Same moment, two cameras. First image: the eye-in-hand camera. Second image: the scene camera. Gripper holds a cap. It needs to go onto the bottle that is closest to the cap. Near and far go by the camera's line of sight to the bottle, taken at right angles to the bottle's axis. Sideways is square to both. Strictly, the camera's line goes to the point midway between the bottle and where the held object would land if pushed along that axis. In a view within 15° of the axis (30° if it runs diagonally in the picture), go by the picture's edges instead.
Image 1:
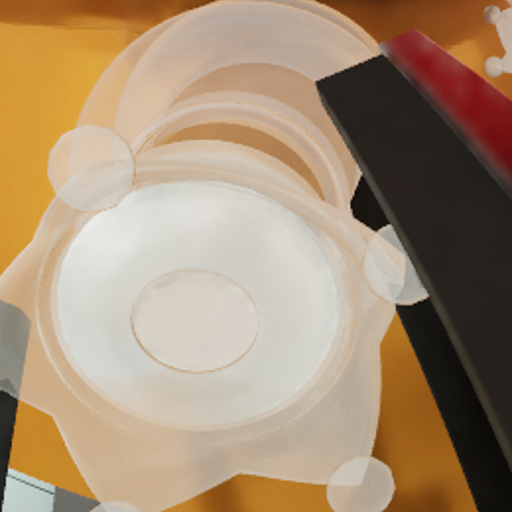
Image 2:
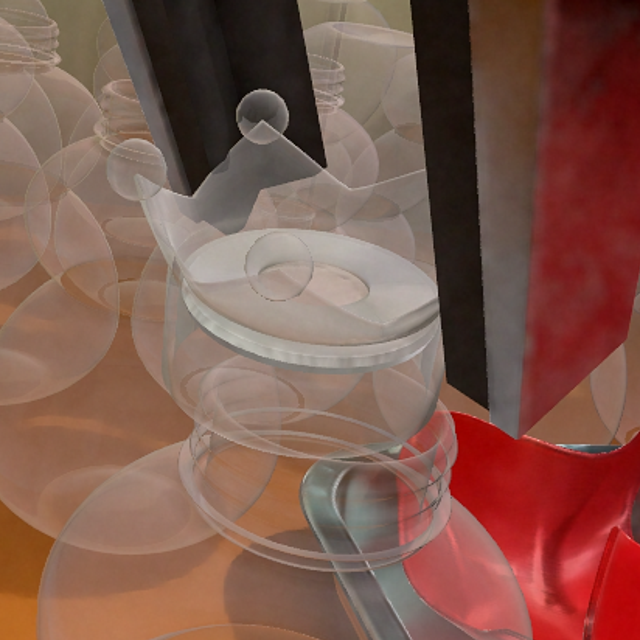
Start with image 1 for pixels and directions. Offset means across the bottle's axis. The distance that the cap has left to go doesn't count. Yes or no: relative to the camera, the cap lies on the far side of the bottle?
Yes
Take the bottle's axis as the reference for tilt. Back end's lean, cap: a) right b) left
a
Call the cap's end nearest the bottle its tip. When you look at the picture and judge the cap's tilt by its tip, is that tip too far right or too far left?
The tip is too far left.
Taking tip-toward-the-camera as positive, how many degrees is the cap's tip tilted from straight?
2.3 degrees
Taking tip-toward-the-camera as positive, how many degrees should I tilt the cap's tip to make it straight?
-2.3 degrees
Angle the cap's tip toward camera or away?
away
